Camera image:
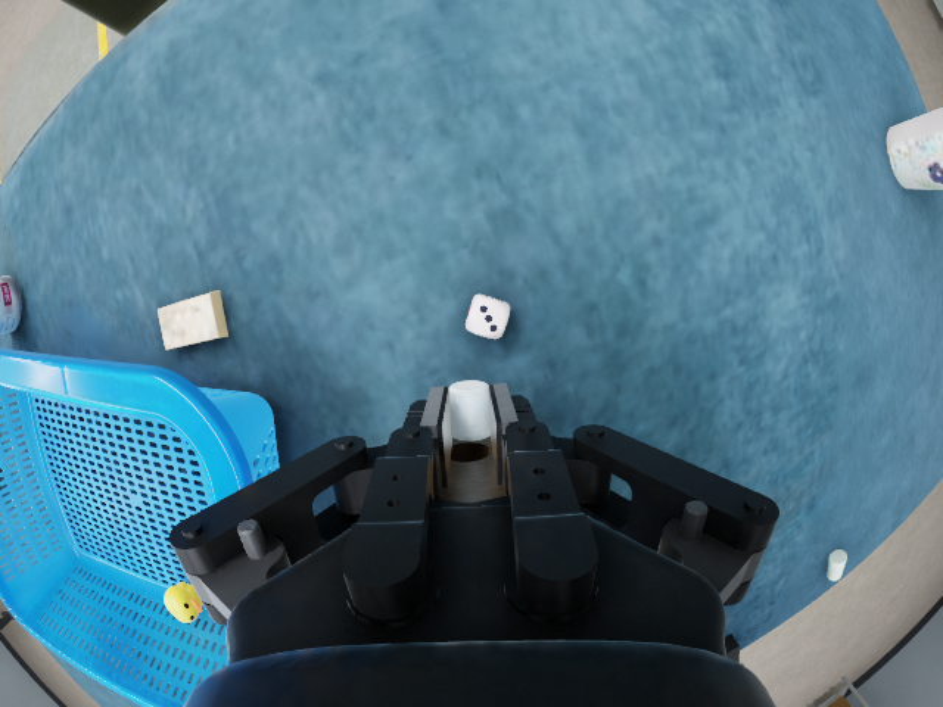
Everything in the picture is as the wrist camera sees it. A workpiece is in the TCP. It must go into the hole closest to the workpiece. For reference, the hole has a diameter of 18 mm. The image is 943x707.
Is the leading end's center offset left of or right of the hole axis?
Right
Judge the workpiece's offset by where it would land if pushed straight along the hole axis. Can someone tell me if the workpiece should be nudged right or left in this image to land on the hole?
It should be nudged left.
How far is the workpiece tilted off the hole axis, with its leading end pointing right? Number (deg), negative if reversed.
0
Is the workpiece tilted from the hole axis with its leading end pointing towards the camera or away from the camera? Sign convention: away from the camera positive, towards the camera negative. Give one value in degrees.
+1
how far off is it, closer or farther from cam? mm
closer, 2 mm
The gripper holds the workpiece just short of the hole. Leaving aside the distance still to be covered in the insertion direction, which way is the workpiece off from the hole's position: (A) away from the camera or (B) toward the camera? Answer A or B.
B
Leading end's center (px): (471,432)
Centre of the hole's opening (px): (467,451)
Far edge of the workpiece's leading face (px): (470,424)
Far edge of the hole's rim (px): (466,442)
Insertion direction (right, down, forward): [0.05, 0.98, 0.20]
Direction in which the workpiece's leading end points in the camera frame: [0.04, 0.98, 0.21]
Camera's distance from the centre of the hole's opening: 16.3 cm
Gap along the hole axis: 9 mm
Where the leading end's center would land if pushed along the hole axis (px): (472,453)
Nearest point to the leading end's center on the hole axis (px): (466,430)
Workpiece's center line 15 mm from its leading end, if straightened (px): (469,394)
